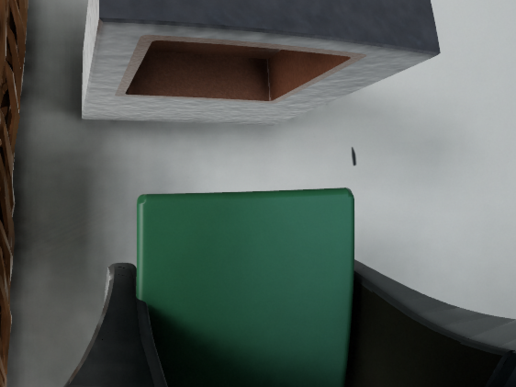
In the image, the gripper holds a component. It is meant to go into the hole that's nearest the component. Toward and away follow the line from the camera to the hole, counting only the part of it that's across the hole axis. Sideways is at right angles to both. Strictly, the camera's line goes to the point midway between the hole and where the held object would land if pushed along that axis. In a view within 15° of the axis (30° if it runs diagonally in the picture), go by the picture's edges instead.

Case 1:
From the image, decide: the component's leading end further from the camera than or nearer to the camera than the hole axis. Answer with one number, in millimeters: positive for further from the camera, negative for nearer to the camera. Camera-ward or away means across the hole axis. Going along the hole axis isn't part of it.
-5.2
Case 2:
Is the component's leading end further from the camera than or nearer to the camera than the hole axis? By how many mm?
Nearer, 5.2 mm
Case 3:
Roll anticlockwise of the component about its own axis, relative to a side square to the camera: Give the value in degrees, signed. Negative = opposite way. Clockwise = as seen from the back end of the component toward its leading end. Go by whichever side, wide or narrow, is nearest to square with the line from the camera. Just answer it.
-11
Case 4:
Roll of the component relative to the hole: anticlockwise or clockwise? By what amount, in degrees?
Anticlockwise, 9°
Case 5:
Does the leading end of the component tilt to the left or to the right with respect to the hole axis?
Left
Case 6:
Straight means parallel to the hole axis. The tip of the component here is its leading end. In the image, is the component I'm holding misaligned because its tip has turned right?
No
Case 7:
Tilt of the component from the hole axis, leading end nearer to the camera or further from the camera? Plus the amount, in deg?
Nearer, 1°
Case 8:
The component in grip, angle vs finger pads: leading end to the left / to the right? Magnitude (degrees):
0°
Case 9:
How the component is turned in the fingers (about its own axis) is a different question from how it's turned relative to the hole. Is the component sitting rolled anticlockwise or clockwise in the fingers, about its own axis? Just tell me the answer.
Anticlockwise
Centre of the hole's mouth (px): (226,77)
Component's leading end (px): (230,193)
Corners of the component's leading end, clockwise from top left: (136,193), (356,186), (290,193), (138,197)
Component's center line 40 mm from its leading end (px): (227,343)
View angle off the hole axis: 75°
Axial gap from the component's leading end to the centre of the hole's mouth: 32.7 mm
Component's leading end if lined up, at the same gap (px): (228,194)
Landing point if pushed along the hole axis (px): (227,71)
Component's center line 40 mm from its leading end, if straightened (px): (223,343)
